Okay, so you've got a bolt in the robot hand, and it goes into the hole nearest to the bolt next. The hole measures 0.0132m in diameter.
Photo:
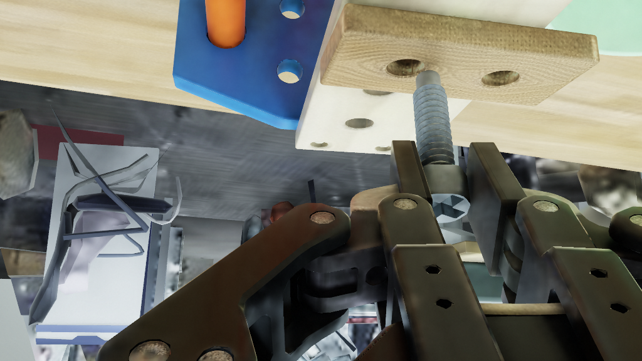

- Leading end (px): (427, 77)
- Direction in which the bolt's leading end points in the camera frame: [0.03, -0.83, 0.55]
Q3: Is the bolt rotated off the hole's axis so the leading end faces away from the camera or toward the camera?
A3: Away
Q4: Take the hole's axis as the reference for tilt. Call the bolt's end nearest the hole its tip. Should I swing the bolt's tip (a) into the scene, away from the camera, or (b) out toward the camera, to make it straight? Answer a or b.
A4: b
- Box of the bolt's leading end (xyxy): [415, 69, 440, 86]
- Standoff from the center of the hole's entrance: 4 mm
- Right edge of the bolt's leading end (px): (440, 76)
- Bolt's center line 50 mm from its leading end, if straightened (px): (433, 220)
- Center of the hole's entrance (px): (405, 68)
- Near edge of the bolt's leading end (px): (427, 69)
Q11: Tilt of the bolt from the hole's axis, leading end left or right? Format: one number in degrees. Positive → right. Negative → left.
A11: -2
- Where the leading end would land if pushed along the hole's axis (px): (427, 66)
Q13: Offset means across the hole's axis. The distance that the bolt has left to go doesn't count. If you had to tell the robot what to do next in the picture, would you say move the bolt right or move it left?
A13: I'd say move it left.
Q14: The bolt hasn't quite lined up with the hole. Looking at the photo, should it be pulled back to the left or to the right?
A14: It should be pulled back to the left.
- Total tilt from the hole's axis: 18 degrees
